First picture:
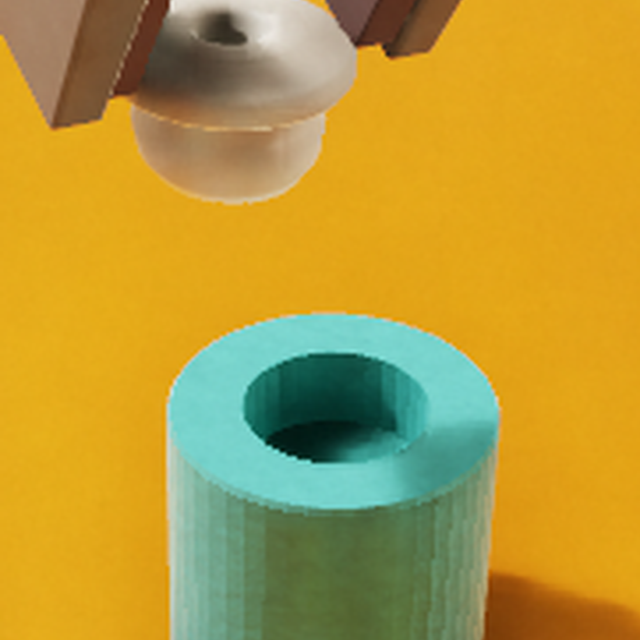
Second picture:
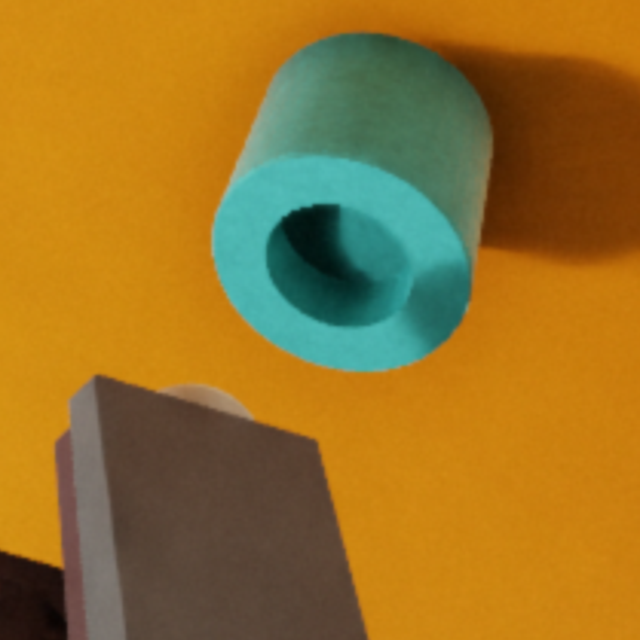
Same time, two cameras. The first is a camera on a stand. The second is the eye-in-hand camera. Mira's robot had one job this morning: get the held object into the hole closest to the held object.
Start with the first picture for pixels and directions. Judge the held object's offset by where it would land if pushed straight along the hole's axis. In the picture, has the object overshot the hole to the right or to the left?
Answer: It has overshot to the left.

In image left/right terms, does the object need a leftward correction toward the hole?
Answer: No
